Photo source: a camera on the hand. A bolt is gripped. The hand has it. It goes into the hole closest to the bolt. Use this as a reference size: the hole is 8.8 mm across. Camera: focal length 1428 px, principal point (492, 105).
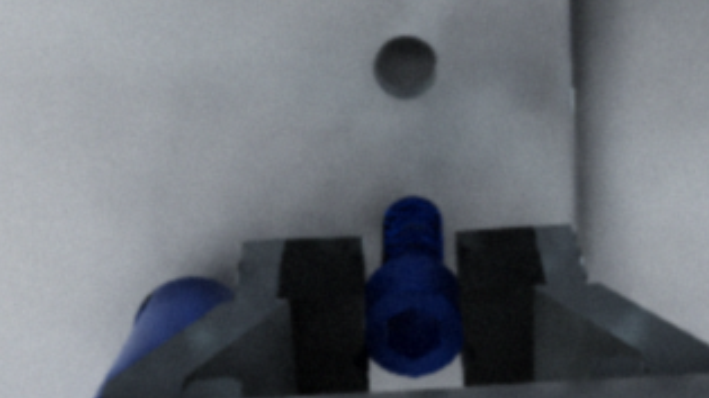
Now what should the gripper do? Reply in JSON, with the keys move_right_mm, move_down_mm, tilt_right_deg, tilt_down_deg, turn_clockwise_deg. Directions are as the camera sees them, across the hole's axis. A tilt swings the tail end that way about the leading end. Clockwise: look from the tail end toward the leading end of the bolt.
{"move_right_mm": -0.6, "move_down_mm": -19.8, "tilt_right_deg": 0, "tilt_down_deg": -14, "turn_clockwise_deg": 0}
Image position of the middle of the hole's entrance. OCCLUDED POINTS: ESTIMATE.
(406, 67)
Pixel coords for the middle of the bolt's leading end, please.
(412, 220)
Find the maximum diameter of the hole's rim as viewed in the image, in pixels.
63 px
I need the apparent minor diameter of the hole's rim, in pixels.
62 px
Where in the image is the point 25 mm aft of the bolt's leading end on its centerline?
(413, 319)
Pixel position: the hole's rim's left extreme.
(374, 67)
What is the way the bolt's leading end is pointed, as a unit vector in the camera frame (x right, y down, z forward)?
[-0.06, -0.41, 0.91]
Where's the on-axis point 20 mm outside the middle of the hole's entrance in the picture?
(406, 89)
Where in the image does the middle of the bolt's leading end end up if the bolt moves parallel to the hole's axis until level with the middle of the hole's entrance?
(412, 204)
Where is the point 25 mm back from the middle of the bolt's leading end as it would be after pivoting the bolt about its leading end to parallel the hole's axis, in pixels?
(413, 272)
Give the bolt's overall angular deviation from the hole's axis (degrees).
14°
